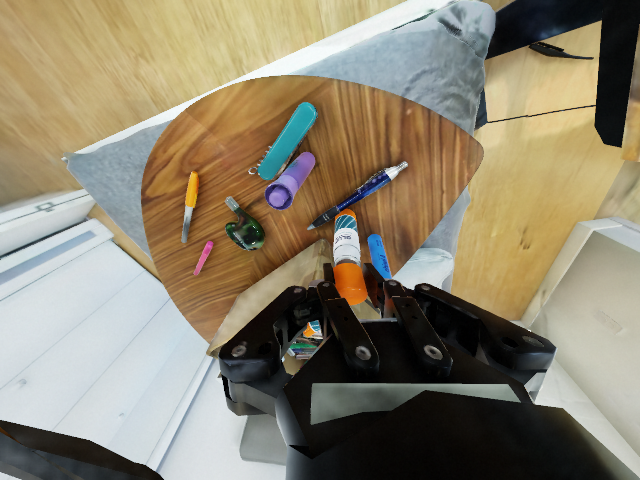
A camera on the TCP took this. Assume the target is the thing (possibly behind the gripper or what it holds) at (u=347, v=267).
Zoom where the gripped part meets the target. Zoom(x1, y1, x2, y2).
zoom(300, 220, 400, 320)
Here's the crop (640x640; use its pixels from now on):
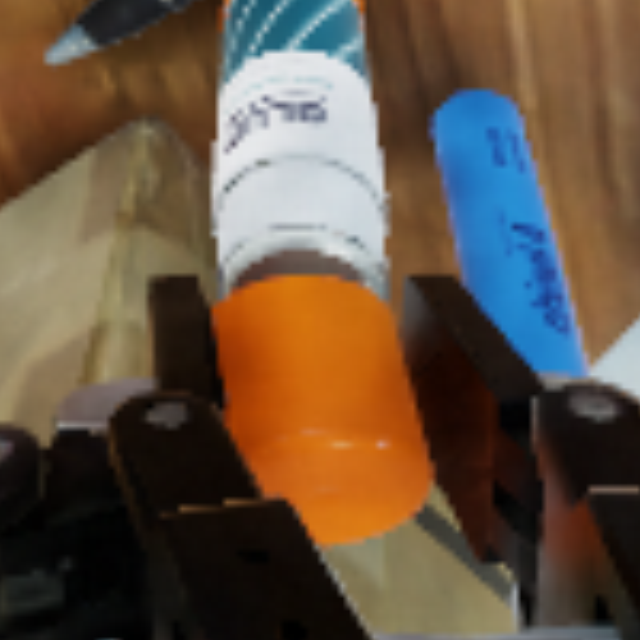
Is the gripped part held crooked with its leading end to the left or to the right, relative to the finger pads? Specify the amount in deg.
0°
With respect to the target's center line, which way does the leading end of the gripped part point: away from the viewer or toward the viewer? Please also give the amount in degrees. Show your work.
If it were straight, the gripped part would be seen about 44° from end-on
It's seen about 54° from end-on
Its tail end leans 54 - 44 = 10° away from the viewer, so its leading end points toward the viewer
=> Toward, 10°
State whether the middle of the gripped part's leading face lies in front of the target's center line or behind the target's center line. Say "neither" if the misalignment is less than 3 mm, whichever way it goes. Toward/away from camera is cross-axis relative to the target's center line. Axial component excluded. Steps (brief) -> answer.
Leading end at [294, 335], target at [303, 304]
Gap along the axis ≈ 4.3 mm
Pushed straight on, it lands at [294, 314]
Its miss has a component of 10.4 px away from the viewer
Scale that way ≈ 5.19 px/mm
Offset = 10.4 / 5.19 = 2.0 mm
=> neither
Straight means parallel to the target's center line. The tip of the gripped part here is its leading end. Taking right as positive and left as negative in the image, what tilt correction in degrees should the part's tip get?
7°
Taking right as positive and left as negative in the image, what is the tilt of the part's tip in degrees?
-7°
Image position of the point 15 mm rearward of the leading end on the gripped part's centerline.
[309, 428]
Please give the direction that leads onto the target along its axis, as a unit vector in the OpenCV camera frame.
[0.11, -0.56, 0.82]
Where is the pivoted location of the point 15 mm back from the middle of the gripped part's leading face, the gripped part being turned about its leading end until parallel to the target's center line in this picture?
[295, 416]
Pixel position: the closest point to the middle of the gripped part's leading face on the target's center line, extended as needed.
[304, 325]
